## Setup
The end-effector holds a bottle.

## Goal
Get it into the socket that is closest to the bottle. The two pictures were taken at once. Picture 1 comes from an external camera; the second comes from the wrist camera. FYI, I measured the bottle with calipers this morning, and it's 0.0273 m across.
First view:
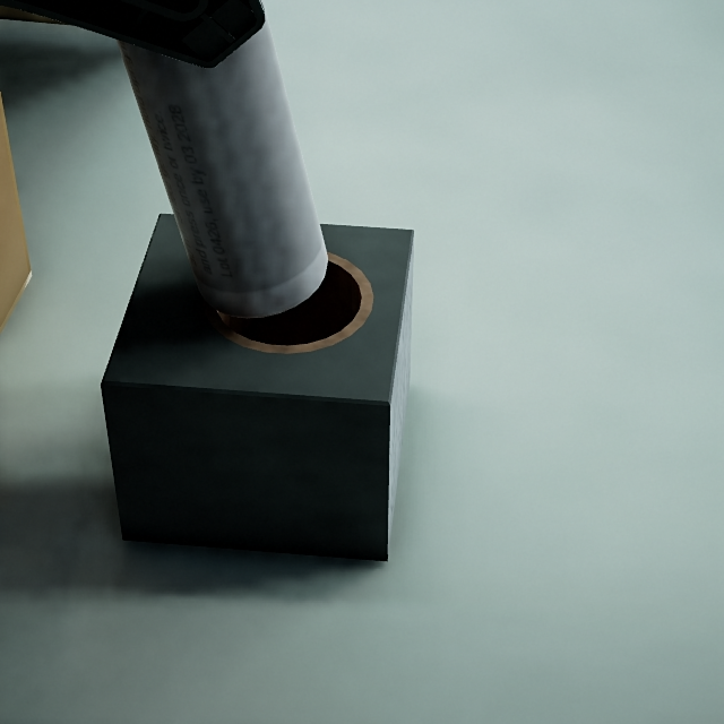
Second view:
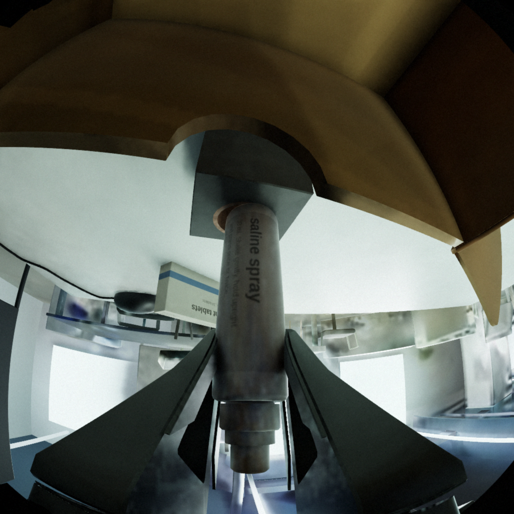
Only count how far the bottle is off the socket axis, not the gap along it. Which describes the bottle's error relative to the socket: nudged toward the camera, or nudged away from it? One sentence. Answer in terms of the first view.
It's nudged away from the camera.
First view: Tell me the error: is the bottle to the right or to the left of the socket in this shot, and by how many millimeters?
To the left, 4.6 millimeters
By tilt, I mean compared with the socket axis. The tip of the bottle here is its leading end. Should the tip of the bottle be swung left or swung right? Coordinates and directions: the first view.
It should be swung left.
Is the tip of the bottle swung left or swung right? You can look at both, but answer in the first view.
It's swung right.
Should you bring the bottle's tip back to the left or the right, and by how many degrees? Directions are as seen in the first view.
The left, 11°
